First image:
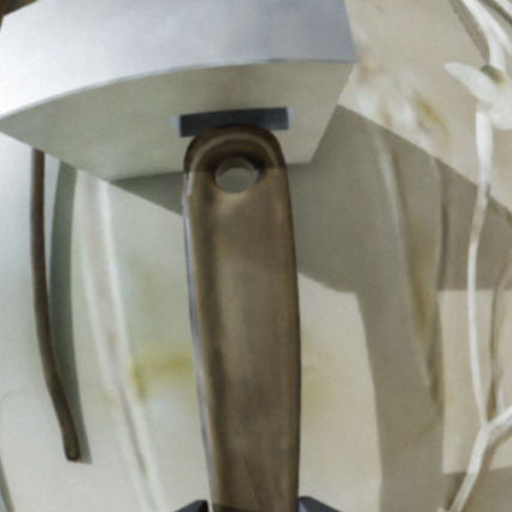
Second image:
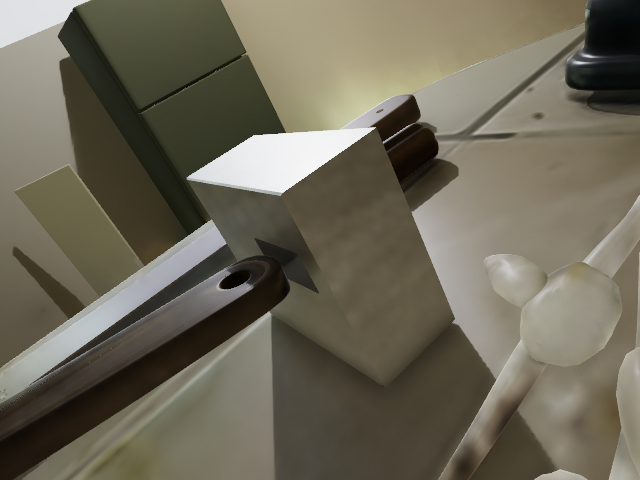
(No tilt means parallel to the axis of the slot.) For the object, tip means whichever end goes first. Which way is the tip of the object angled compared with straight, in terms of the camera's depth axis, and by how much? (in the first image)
Away from the camera, 6°
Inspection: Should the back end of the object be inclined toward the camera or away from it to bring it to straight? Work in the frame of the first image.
The back end should be inclined 6° away from the camera.
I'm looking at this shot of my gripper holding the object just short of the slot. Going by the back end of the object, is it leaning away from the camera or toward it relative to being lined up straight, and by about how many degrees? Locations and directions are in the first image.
Toward the camera, 6°
